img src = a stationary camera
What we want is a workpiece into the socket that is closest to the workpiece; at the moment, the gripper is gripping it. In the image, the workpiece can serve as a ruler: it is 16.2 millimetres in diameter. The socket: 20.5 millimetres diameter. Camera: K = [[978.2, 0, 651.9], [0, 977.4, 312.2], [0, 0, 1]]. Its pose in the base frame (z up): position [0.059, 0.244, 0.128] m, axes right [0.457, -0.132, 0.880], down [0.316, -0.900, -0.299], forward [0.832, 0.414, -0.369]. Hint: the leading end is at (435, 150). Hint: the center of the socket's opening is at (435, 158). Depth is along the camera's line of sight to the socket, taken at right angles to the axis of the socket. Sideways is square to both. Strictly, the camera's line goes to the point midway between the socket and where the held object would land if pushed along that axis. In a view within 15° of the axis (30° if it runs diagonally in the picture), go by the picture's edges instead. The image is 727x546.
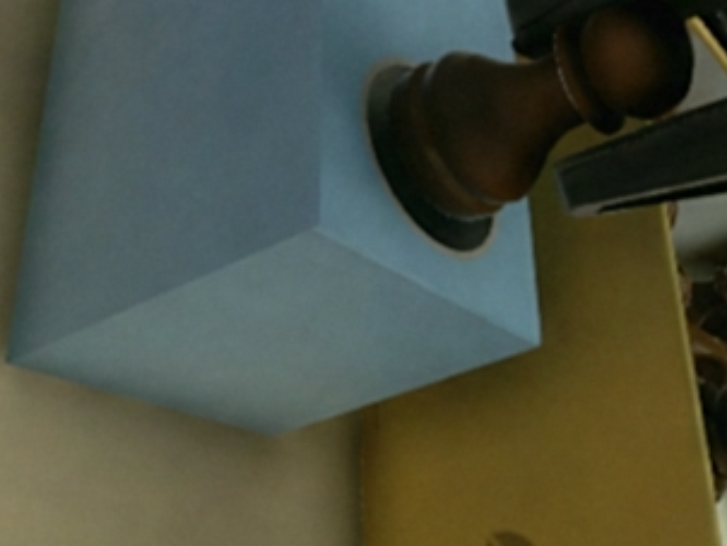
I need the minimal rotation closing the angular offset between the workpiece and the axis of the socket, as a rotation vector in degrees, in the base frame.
[1, 0, 0]
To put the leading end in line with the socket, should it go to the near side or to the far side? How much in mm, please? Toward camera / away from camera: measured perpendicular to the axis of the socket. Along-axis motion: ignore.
2.3 mm to the far side
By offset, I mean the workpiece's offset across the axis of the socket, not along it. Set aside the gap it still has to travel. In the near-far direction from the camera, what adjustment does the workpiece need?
Move it farther from the camera.
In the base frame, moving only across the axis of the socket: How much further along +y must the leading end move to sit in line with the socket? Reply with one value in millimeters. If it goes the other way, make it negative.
1.0
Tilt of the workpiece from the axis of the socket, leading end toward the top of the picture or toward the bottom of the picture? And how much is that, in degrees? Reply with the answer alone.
1 degree down
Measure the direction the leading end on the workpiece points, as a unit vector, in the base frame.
[0.01, -0.01, -1.00]
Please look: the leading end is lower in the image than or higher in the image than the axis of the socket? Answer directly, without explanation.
Higher
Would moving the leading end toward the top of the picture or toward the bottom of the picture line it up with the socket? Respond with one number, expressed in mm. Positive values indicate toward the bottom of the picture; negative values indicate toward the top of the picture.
0.7
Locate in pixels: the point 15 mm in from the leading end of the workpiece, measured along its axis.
(560, 92)
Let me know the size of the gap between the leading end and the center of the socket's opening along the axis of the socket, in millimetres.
1.7
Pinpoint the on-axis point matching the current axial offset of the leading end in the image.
(449, 152)
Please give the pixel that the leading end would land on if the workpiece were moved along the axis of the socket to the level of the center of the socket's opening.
(422, 156)
